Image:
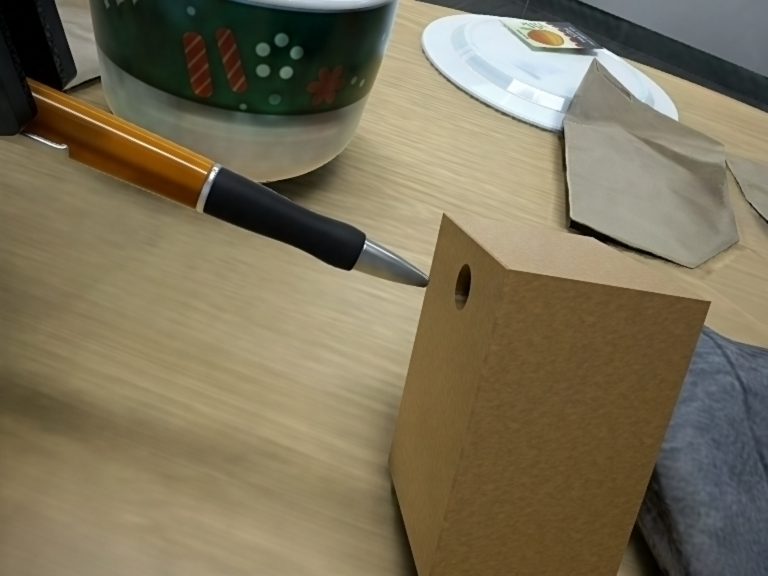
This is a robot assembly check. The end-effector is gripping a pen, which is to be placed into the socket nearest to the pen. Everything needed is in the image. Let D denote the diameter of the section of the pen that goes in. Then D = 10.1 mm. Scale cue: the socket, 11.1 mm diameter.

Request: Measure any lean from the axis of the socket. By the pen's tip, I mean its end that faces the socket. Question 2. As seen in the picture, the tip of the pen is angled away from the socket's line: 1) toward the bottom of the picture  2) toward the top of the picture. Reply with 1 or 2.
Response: 1

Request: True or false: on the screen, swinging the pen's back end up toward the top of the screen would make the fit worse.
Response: True

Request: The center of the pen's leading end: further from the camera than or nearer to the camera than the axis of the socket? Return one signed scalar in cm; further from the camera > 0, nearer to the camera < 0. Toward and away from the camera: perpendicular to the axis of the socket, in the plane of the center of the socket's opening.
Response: 0.01
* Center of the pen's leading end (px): (427, 282)
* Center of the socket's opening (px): (462, 287)
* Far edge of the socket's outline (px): (455, 286)
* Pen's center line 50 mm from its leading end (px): (220, 193)
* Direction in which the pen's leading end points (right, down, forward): [0.90, 0.39, 0.19]
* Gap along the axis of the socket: 0.84 cm
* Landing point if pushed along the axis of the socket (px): (462, 288)
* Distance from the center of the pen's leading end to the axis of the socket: 0.03 cm
